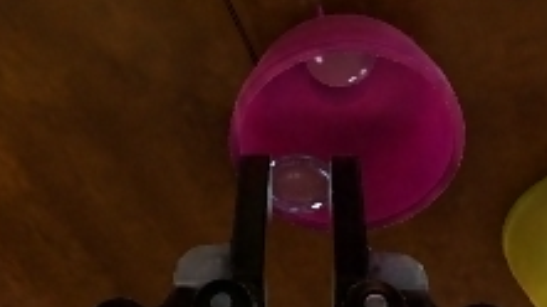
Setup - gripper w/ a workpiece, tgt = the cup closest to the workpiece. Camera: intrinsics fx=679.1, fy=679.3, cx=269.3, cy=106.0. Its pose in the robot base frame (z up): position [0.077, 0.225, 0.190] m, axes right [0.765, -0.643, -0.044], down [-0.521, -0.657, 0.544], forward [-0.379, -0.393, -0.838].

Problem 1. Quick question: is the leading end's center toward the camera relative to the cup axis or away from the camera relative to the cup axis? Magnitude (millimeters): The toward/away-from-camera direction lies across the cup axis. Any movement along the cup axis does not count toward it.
6.7 mm away

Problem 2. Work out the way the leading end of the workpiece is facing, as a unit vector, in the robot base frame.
[0.05, 0.08, -1.00]

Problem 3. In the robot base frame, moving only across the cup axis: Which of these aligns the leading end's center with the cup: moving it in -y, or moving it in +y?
-y

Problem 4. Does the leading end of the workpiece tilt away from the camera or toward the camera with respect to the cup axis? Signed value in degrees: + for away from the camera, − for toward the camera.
-5

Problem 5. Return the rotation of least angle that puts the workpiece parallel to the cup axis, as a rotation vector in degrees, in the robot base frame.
[-5, 3, 0]

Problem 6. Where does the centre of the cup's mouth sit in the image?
[345, 148]

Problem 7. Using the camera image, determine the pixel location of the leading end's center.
[298, 175]

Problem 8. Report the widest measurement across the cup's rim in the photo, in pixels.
217

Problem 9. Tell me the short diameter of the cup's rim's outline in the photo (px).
174

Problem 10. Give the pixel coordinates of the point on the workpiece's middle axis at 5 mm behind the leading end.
[298, 190]

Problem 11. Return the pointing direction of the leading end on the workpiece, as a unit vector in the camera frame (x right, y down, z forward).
[0.03, -0.62, 0.78]

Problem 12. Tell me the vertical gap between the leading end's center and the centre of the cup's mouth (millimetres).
2.1

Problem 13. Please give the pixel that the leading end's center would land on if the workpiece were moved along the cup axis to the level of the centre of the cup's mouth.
[298, 170]

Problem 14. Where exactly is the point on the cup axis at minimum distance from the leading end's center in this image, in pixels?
[346, 153]

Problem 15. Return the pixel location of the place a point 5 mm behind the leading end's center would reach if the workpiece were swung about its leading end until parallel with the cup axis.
[298, 188]

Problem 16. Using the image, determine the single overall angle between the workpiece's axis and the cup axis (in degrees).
5
